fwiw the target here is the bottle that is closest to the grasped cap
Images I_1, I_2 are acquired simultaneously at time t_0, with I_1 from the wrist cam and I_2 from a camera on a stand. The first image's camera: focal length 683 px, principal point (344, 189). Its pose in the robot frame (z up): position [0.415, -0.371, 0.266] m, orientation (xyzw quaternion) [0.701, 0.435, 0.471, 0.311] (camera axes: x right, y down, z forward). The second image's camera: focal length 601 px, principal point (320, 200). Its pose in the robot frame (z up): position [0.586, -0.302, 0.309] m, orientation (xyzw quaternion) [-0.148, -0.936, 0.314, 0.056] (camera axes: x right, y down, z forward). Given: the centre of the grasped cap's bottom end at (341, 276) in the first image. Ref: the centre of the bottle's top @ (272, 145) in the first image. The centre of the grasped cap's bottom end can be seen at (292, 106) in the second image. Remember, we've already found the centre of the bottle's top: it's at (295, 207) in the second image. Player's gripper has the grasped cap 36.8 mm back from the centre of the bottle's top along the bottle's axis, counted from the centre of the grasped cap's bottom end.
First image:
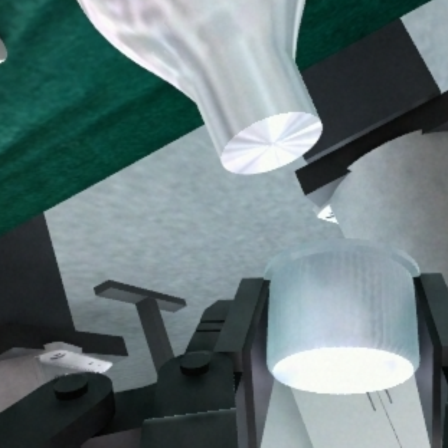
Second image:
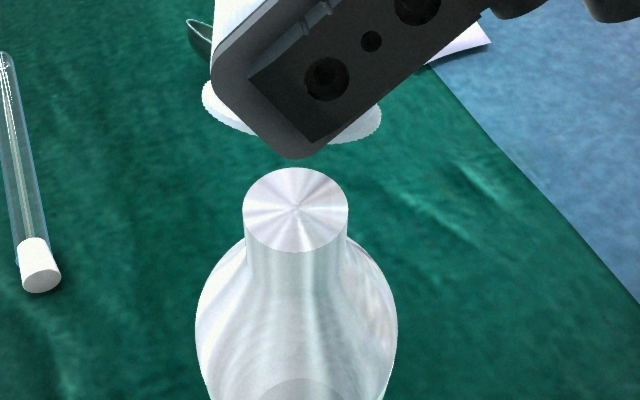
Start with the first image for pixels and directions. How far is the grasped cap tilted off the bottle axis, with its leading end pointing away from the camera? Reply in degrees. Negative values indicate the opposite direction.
13
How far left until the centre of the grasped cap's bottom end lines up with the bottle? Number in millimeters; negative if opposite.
2.6
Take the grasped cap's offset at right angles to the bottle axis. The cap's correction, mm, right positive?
-2.6 mm
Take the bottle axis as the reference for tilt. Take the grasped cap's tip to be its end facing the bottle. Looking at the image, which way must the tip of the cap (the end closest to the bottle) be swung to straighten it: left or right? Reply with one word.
left
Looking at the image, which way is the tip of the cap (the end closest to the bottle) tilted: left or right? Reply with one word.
right
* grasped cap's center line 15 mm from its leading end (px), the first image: (342, 340)
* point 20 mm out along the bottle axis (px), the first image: (303, 216)
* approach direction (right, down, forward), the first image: [-0.39, -0.85, 0.36]
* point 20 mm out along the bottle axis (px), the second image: (293, 153)
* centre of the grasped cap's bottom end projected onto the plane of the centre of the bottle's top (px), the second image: (296, 216)
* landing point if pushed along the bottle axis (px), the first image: (283, 141)
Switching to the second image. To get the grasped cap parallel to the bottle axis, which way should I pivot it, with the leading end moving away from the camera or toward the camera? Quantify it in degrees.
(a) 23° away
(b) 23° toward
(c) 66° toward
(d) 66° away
a
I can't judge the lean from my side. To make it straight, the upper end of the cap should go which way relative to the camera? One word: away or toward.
toward
